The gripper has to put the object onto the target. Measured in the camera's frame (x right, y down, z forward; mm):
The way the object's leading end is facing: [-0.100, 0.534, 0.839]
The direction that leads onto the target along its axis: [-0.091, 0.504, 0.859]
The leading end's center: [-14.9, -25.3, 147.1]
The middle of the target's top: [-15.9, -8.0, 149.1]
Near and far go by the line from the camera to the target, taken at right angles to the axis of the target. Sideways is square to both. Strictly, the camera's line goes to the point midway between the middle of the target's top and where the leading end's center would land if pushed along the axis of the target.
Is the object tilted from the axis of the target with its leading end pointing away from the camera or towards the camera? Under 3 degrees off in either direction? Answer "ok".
ok
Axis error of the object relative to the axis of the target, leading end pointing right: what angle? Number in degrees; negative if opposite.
-1
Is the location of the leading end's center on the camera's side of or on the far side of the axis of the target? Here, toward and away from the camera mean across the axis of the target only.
far side
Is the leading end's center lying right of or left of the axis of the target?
right
